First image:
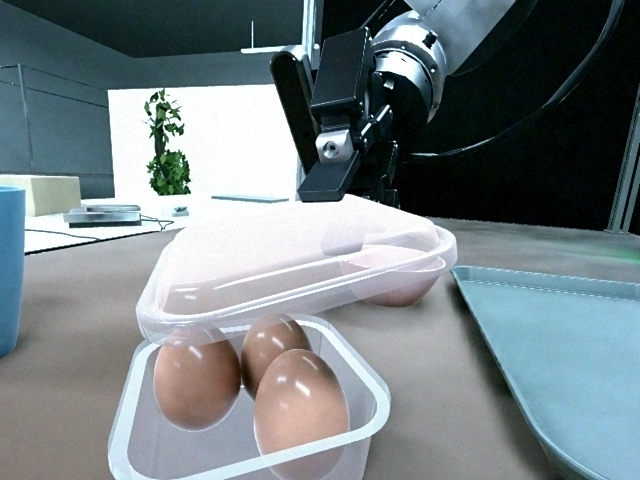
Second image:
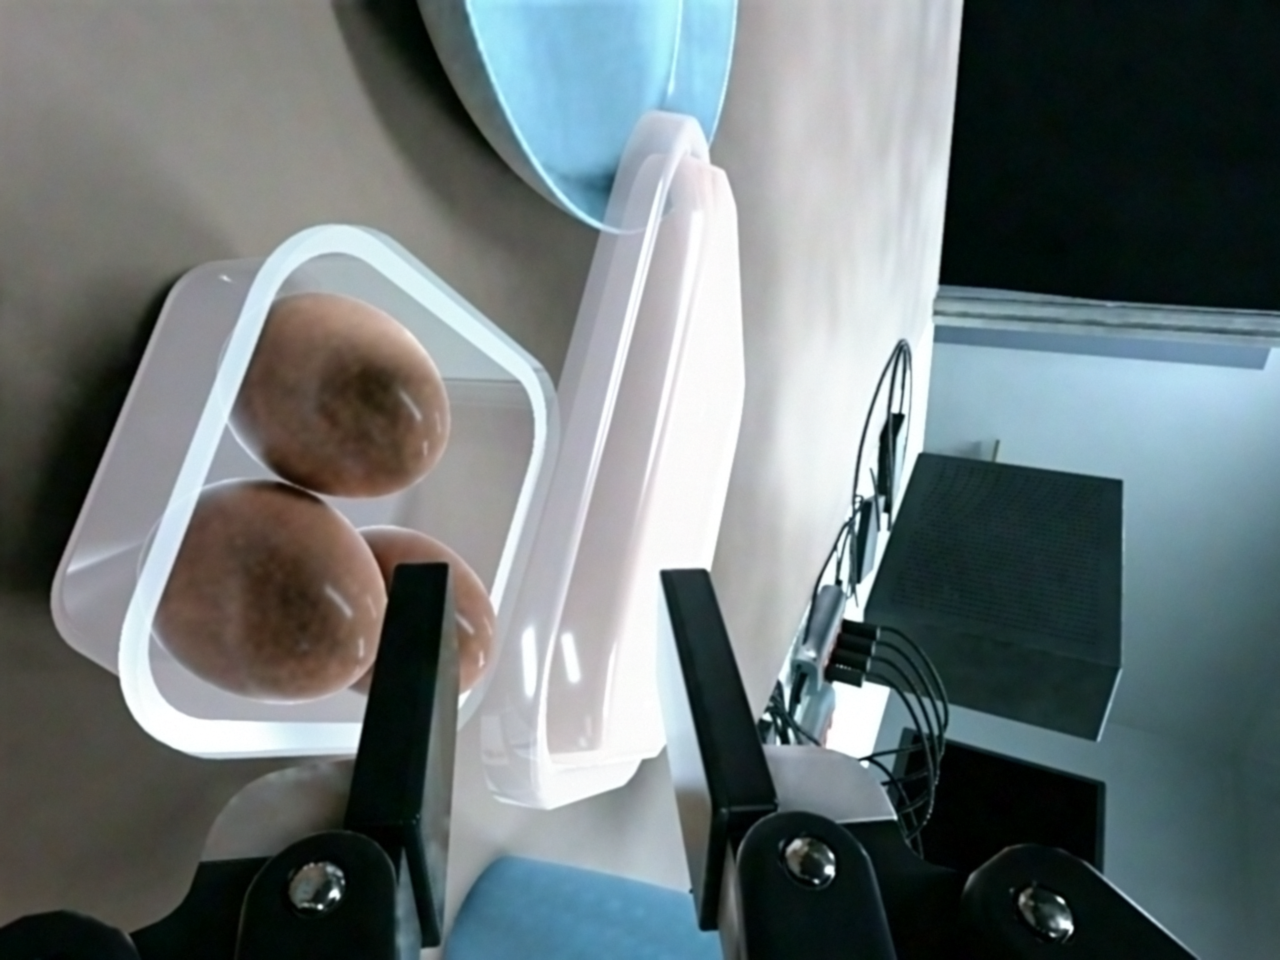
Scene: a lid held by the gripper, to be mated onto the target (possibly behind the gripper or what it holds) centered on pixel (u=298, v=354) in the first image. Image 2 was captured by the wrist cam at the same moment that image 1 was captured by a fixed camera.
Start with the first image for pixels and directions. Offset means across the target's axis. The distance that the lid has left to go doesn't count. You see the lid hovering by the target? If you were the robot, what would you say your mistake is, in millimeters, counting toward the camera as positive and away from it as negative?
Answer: -3.0 mm
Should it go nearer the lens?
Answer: Yes
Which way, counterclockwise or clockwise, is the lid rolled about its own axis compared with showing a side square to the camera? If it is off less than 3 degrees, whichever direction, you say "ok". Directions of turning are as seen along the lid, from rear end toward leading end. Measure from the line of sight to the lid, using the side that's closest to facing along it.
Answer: counterclockwise
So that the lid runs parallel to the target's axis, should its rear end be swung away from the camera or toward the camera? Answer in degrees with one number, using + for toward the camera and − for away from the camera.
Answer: -7
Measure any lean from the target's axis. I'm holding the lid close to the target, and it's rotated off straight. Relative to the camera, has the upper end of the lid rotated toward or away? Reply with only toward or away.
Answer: toward
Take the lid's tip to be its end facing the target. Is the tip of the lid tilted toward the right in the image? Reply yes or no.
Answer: yes
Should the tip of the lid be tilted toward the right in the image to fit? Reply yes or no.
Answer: no
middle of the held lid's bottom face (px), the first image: (291, 252)
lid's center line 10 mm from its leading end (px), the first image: (287, 229)
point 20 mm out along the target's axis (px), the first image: (300, 310)
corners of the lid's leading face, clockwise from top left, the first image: (171, 247), (356, 207), (491, 260), (121, 370)
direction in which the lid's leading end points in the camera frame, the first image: [0.14, 0.94, 0.31]
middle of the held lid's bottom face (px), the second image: (630, 494)
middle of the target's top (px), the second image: (431, 432)
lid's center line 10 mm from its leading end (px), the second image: (685, 504)
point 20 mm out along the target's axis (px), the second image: (514, 446)
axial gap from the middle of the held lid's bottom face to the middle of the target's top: 44.1 mm
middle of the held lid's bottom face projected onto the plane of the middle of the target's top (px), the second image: (434, 458)
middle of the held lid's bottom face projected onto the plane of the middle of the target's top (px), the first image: (288, 350)
